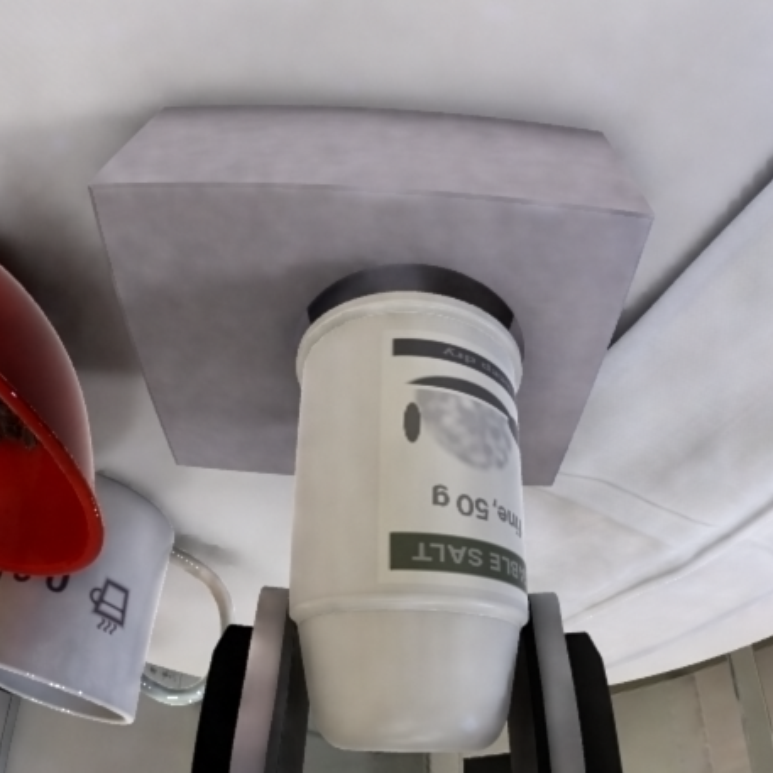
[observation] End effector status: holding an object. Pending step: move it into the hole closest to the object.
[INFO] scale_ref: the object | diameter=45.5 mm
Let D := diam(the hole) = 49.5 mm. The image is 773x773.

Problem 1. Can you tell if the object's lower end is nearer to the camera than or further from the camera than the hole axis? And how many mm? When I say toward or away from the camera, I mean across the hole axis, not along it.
Nearer, 3.1 mm

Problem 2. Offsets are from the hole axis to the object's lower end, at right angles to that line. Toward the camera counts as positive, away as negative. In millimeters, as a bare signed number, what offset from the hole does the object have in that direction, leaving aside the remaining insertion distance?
3.1

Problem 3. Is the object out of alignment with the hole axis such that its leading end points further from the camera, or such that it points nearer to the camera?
Nearer

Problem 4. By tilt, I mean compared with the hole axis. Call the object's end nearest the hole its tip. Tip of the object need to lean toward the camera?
No

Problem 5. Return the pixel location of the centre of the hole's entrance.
(408, 359)

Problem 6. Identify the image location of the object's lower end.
(408, 369)

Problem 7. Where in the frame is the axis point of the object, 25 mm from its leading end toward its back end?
(405, 480)

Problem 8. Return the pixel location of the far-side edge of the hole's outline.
(407, 432)

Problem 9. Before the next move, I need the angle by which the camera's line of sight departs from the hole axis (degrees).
44°

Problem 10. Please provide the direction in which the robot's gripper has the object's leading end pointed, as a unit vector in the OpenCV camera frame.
[-0.01, -0.78, 0.63]

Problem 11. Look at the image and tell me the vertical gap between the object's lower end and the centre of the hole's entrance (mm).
6.3 mm

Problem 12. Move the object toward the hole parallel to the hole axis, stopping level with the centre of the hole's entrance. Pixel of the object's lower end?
(409, 348)

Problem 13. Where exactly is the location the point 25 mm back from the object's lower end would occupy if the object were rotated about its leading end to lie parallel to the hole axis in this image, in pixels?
(406, 470)
